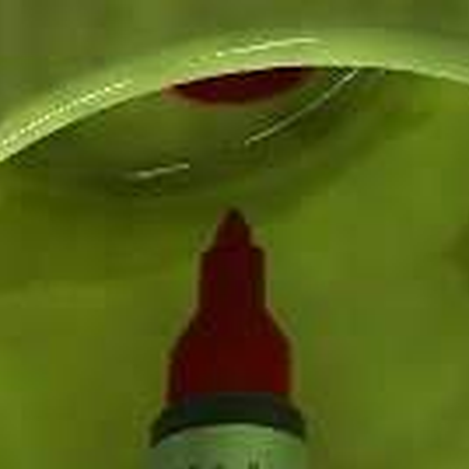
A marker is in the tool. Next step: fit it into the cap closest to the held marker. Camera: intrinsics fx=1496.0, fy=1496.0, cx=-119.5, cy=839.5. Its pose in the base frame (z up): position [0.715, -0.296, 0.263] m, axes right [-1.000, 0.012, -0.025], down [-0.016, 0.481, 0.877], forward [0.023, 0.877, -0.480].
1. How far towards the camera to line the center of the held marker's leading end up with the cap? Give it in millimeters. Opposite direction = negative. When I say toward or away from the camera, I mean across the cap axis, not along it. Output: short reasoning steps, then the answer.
Leading end at [233, 209], cap at [236, 72]
Gap along the axis ≈ 13.6 mm
Pushed straight in, it lands at [236, 91]
Its miss has a component of 18.8 px further from the camera
Scale that way ≈ 3.94 px/mm
Offset = 18.8 / 3.94 = 4.8 mm
=> 4.8
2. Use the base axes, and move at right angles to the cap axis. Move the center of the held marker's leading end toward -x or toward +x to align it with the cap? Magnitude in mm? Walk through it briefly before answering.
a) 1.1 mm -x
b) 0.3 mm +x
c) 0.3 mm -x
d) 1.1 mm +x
Move to the right ≈ -0.1 mm, along [-0.98, -0.17, 0.10]
Move further from the camera ≈ -4.8 mm, along [-0.20, 0.84, -0.51]
x: -0.1 × -0.98 + -4.8 × -0.2 = 1.1 mm
=> d
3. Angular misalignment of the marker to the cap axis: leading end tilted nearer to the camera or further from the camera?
further
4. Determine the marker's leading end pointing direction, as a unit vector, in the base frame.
[-0.04, -0.35, -0.93]
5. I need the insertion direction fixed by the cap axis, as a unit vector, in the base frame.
[0.00, -0.52, -0.86]
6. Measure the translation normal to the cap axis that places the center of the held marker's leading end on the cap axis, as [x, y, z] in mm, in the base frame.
[1.0, -4.0, 2.4]
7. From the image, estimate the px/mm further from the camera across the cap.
4.0
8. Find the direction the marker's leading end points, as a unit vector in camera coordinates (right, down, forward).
[0.06, -0.99, 0.14]
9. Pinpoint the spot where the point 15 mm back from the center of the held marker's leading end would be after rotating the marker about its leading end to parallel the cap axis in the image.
[230, 338]
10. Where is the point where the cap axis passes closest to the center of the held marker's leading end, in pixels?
[233, 193]
